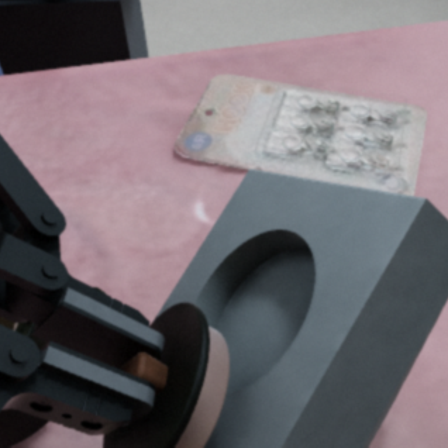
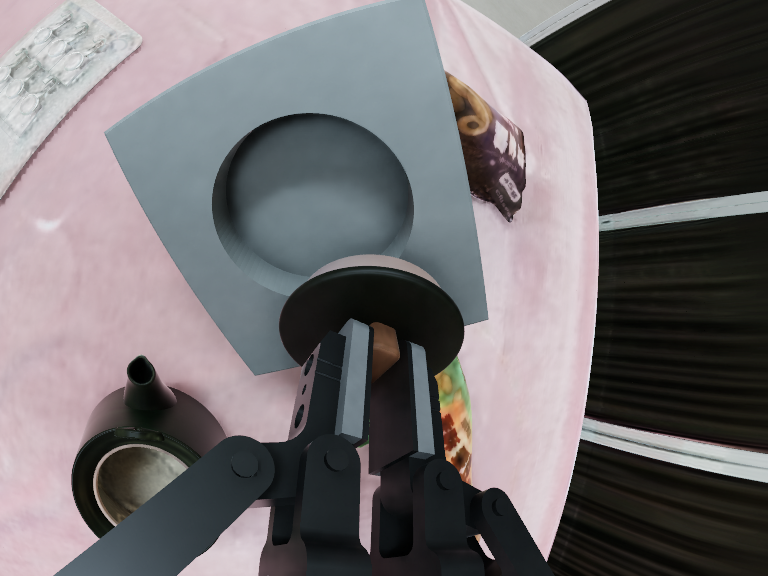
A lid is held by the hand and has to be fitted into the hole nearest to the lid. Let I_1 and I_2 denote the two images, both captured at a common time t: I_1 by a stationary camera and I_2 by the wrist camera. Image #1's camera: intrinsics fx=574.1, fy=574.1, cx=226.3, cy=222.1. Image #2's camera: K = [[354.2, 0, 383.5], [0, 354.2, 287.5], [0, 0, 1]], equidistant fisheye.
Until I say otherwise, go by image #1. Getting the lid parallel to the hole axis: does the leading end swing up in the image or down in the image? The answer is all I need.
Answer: Down
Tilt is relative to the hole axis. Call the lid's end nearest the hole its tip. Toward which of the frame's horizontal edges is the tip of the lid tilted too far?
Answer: Toward the top edge
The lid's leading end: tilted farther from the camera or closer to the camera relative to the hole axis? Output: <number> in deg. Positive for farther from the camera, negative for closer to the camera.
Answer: -7
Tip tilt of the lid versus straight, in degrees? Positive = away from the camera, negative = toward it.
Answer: -7°
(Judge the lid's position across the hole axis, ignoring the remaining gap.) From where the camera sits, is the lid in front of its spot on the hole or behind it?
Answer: in front
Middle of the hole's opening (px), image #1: x=244, y=306
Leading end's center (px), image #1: x=184, y=400
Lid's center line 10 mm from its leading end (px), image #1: x=159, y=390
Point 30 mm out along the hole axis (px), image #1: x=183, y=267
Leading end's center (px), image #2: x=372, y=312
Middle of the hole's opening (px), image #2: x=309, y=217
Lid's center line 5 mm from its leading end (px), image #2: x=371, y=322
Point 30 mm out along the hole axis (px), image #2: x=296, y=269
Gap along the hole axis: 7.0 mm
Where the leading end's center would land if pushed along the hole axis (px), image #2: x=371, y=299
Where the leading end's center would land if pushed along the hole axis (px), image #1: x=199, y=408
